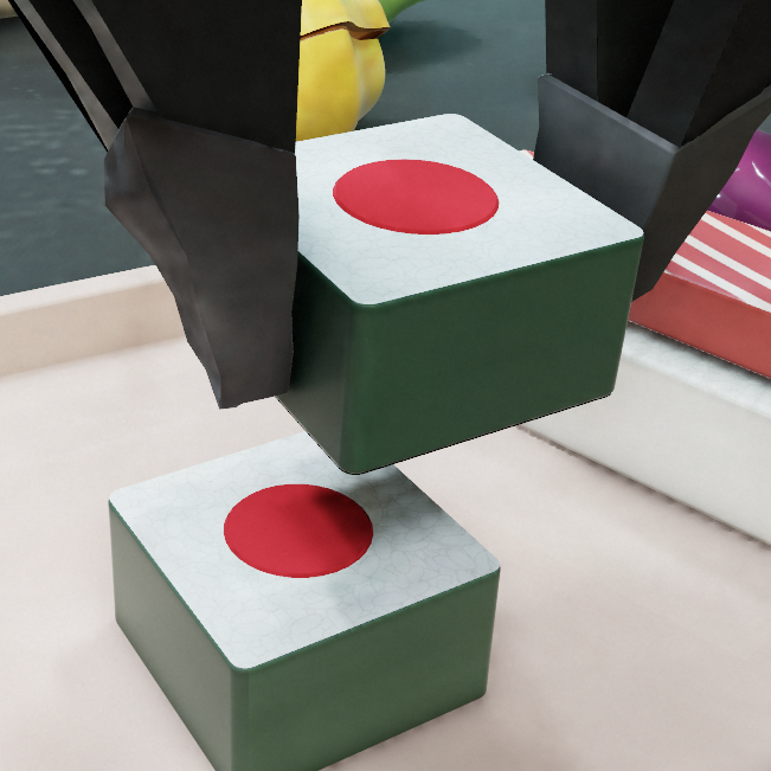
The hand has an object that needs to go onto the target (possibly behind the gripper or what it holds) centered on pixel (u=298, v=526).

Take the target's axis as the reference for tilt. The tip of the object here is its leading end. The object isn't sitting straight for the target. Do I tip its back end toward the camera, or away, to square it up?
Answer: Away
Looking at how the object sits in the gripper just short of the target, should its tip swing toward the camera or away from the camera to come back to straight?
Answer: Its tip should swing 2° toward the camera.
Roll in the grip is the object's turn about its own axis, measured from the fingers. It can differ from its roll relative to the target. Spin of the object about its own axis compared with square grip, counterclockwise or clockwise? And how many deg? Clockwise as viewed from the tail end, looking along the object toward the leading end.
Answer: Counterclockwise, 2°
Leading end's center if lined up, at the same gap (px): [301, 375]
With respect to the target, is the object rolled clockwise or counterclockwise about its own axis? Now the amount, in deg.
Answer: Clockwise, 2°
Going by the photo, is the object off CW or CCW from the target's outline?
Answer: It's off 2° CW.
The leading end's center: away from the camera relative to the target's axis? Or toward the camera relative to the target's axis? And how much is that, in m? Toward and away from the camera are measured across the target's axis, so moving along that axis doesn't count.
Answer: Away, 0.006 m
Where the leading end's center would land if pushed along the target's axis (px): [391, 501]
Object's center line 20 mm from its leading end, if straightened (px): [410, 200]
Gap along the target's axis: 0.022 m
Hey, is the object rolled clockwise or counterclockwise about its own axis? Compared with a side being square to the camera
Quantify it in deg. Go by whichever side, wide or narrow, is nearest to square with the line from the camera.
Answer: Counterclockwise, 35°
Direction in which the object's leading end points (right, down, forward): [-0.04, 0.86, 0.51]
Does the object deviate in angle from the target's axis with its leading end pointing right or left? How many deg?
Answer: Left, 1°
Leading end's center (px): [400, 353]
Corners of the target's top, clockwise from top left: [101, 490], [344, 415], [510, 565], [237, 673]
